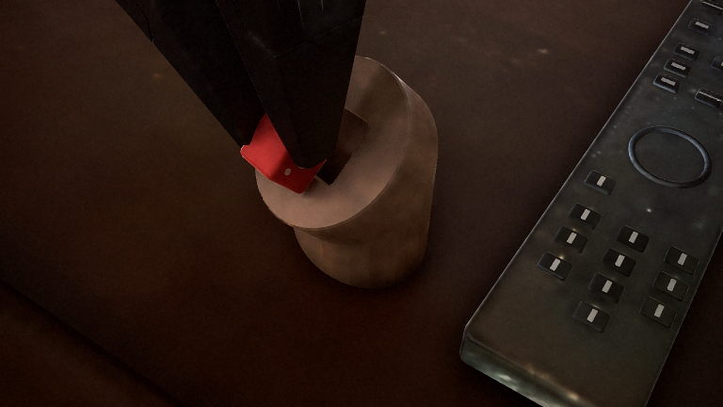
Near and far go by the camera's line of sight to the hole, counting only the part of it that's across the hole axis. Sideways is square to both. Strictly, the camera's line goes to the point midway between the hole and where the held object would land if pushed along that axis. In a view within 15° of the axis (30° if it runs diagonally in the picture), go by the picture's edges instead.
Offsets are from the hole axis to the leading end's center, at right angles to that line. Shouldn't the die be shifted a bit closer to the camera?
Yes
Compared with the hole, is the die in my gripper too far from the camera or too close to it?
It's too far from the camera.
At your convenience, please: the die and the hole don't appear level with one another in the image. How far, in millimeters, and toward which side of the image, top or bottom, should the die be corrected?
Toward the top, 7.8 mm
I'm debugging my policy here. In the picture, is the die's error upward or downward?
Downward
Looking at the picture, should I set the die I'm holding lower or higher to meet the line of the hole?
higher
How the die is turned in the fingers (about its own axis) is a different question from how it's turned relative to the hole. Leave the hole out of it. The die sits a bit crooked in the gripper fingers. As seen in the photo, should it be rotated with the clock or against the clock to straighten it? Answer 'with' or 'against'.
against
